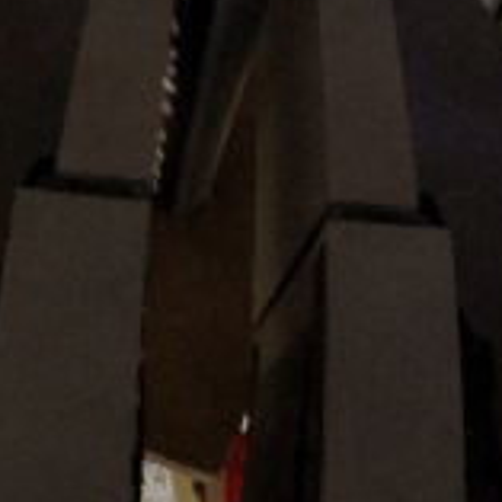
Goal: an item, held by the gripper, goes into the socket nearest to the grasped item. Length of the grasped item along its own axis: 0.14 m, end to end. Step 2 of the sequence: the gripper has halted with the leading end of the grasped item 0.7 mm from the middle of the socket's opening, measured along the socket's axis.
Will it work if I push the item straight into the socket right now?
Yes. It's lined up and straight, so slide it straight in.
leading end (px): x=176, y=183
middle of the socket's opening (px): x=178, y=183
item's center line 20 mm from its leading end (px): x=191, y=116
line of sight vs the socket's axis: 25°
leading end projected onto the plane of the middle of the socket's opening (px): x=176, y=184
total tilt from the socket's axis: 2°
